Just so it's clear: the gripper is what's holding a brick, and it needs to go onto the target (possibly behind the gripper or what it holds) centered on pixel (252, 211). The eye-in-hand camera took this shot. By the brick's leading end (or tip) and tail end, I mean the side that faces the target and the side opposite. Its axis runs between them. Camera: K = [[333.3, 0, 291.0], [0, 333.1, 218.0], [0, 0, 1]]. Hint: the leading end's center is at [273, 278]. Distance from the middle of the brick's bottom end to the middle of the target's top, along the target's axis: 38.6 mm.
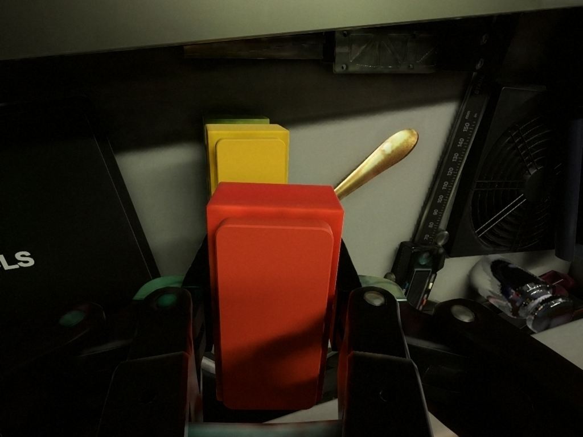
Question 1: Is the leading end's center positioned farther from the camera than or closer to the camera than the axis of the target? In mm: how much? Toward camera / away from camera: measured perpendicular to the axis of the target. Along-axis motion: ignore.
farther, 7.4 mm

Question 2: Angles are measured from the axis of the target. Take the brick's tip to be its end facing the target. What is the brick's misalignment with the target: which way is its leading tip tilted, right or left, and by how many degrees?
Right, 13.0 degrees

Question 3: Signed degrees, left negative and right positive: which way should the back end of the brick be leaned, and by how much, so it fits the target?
+13.0°

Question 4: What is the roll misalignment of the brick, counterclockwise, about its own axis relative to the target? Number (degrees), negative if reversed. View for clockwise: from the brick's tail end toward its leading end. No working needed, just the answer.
-0.5

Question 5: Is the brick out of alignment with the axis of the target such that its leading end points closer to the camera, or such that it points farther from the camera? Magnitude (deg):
farther, 4.7°

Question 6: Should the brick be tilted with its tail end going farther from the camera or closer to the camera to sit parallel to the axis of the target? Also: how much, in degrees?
farther, 4.7°
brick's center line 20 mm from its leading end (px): [271, 321]
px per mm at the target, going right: 2.4
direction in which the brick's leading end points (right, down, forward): [-0.03, -0.40, 0.92]
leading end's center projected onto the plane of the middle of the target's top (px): [253, 228]
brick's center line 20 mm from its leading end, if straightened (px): [289, 319]
